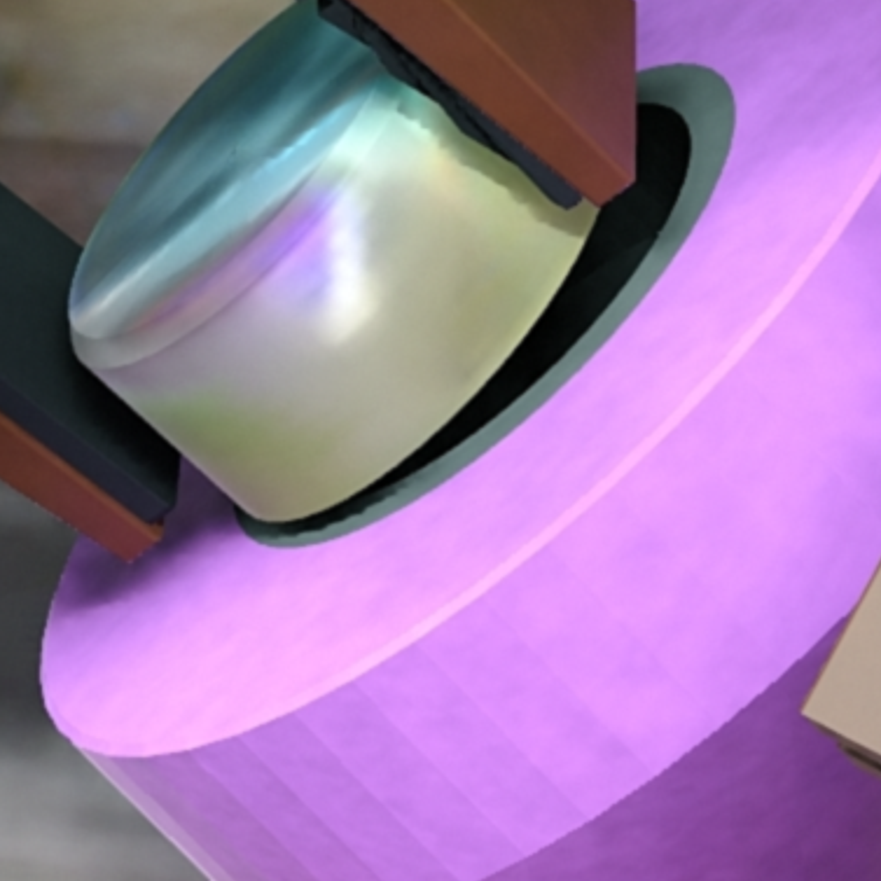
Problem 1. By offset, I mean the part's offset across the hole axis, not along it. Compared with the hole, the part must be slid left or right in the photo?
Right
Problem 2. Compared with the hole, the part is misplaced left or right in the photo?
Left
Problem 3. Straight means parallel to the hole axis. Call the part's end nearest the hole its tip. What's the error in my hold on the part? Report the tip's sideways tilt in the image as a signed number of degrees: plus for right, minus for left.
4°
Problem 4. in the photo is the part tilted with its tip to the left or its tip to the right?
right
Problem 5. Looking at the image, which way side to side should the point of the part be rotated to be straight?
Left
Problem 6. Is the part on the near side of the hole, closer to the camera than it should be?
Yes
